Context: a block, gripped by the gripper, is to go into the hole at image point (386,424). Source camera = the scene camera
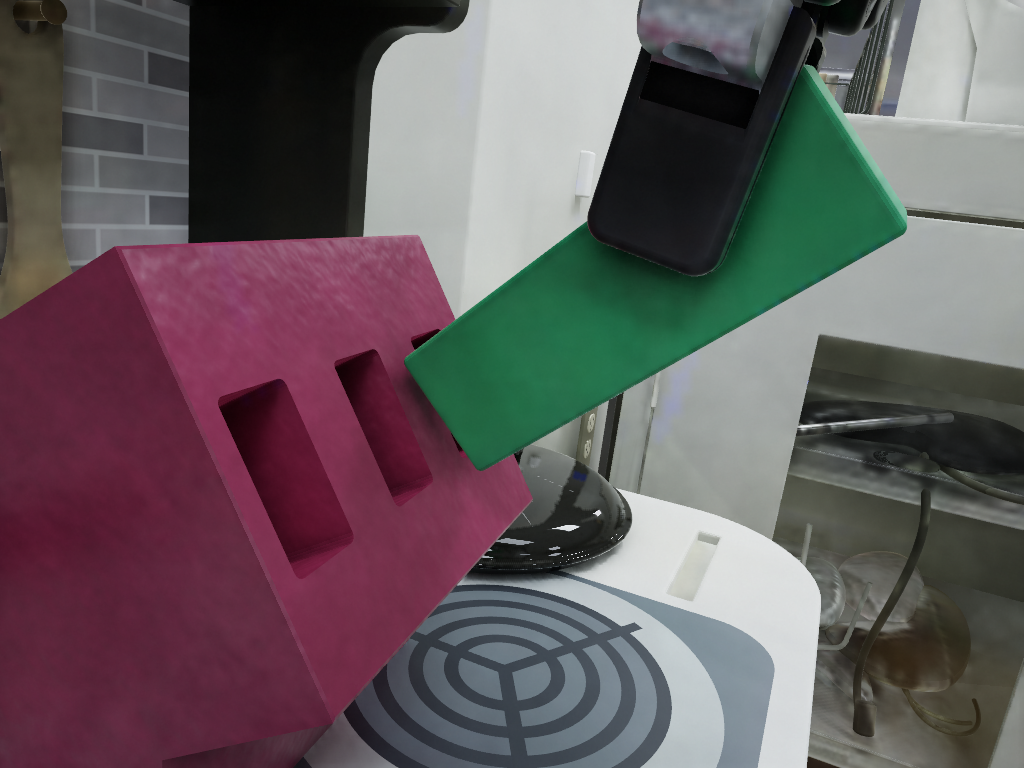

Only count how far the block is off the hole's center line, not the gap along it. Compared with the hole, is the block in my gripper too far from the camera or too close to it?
It's too far from the camera.
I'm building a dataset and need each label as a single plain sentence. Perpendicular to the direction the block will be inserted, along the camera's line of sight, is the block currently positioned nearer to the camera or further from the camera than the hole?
It is positioned further from the camera.
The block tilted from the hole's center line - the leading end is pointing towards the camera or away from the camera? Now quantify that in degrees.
Away, 11.3°
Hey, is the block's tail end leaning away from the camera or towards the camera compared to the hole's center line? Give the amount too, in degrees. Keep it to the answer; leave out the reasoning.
Towards, 11.3°
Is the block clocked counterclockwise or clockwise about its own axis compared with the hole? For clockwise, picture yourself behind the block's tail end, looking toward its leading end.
Counterclockwise
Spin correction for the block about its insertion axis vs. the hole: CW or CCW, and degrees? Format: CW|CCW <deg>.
CW 4.6
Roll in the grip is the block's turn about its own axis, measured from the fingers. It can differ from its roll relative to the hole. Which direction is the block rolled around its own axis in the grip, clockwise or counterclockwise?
Counterclockwise
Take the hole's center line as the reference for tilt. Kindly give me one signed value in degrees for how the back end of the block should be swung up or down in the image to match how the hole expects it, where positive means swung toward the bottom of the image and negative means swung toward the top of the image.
+9.0°
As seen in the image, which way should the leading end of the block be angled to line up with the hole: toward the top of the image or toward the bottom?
top
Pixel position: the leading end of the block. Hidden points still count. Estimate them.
(455, 405)
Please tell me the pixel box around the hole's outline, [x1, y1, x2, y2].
[332, 347, 434, 508]
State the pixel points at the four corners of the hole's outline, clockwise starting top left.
(332, 361), (376, 347), (434, 481), (397, 508)
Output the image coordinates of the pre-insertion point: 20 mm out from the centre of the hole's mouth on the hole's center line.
(471, 389)
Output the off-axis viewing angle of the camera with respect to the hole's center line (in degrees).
57.0°
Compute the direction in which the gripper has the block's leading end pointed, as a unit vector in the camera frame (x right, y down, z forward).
[-0.70, 0.45, 0.56]
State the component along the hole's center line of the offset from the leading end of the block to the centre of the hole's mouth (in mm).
6.3 mm
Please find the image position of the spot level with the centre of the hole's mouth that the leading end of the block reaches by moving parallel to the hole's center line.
(432, 415)
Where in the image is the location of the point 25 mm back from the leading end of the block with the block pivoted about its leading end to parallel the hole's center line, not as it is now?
(558, 364)
